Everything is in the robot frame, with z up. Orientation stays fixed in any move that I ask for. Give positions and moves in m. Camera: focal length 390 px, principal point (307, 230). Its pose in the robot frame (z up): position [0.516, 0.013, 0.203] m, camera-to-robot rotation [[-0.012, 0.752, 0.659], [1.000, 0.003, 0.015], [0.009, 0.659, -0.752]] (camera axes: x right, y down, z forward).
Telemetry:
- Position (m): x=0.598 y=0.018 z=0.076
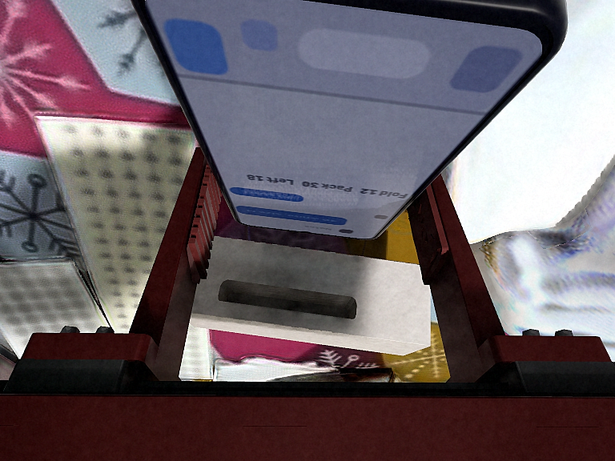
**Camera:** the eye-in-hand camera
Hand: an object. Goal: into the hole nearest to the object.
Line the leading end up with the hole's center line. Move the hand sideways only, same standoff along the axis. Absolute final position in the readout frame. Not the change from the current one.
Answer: x=0.611 y=0.009 z=0.105
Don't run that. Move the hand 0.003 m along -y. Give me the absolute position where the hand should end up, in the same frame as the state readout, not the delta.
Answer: x=0.598 y=0.015 z=0.076
